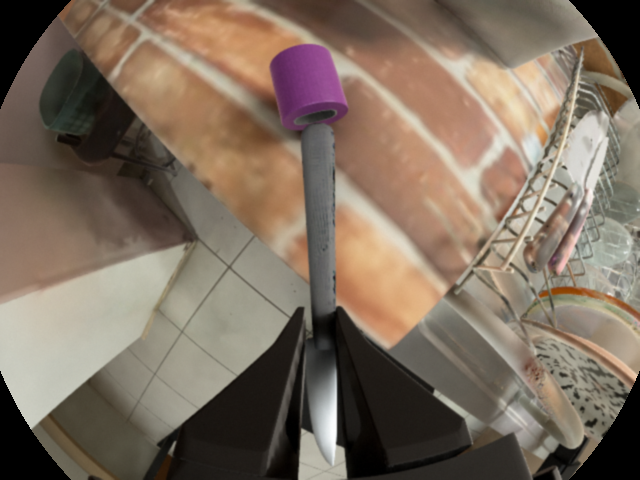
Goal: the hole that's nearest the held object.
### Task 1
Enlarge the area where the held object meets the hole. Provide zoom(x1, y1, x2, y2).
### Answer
zoom(230, 70, 390, 230)
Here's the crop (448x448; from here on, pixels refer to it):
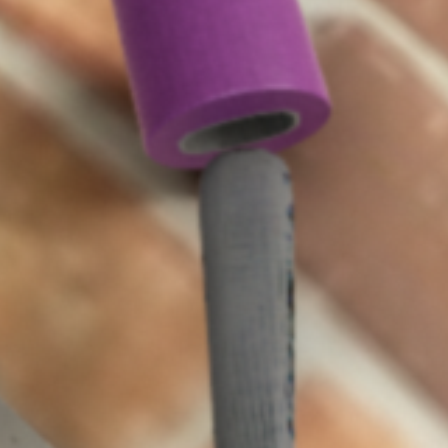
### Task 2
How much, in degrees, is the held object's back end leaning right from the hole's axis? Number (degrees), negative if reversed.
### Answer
-10.8
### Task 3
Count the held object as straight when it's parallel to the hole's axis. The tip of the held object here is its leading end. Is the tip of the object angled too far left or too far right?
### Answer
Too far right
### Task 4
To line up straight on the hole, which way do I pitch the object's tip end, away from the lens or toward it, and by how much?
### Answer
Toward the lens, 8.4°
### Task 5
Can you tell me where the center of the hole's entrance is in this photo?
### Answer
x=239, y=132
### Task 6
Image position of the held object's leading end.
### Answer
x=244, y=153
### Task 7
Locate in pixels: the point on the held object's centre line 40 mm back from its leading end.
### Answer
x=252, y=390
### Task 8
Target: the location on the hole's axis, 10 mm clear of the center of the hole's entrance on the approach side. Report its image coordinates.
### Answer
x=253, y=186
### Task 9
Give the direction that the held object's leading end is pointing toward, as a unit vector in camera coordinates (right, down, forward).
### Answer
[-0.03, -1.00, 0.00]
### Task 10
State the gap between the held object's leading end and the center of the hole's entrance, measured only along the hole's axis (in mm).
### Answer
4.1 mm
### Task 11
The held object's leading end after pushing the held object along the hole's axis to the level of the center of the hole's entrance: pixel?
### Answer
x=238, y=131
